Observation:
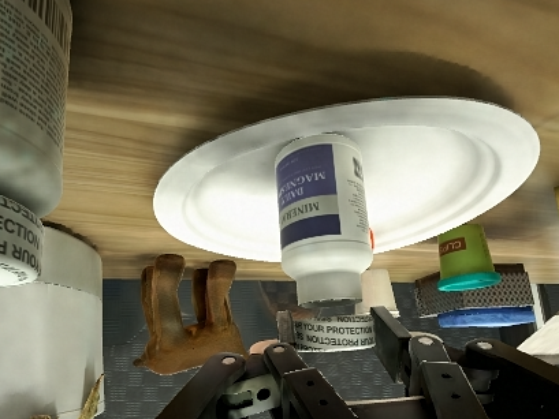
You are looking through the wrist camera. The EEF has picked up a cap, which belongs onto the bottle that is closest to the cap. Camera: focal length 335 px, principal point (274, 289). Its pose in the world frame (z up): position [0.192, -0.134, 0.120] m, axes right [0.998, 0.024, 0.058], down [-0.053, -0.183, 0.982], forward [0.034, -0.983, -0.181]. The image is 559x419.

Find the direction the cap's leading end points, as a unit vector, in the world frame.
[-0.02, 0.07, -1.00]
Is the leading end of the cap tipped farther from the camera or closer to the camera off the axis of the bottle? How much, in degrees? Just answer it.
4 degrees closer
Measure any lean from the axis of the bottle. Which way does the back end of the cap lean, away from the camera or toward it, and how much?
Away from the camera, 4 degrees.
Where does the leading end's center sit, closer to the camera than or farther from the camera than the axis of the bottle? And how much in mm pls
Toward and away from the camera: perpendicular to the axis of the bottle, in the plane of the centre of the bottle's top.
Unclear from this view: probably between 15.0 mm closer and 8.0 mm farther. A closer look or another angle would help.
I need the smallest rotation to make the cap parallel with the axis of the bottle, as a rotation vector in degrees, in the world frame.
[-4, -1, 0]
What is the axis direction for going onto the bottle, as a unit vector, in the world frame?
[0.00, 0.00, -1.00]
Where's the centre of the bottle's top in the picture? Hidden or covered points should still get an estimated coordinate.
(330, 303)
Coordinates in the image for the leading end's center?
(331, 317)
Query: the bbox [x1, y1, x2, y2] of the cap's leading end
[292, 313, 371, 320]
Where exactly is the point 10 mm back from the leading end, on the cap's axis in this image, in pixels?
(333, 337)
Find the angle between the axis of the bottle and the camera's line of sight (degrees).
83
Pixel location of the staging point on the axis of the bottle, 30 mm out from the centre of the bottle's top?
(335, 365)
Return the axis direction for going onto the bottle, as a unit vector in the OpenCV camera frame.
[-0.06, -0.98, 0.18]
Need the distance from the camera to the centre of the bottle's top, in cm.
17.0 cm
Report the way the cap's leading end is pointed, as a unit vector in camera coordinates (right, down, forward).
[-0.08, -0.99, 0.11]
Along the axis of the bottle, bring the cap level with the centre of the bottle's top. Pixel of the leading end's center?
(330, 303)
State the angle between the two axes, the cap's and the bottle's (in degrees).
4
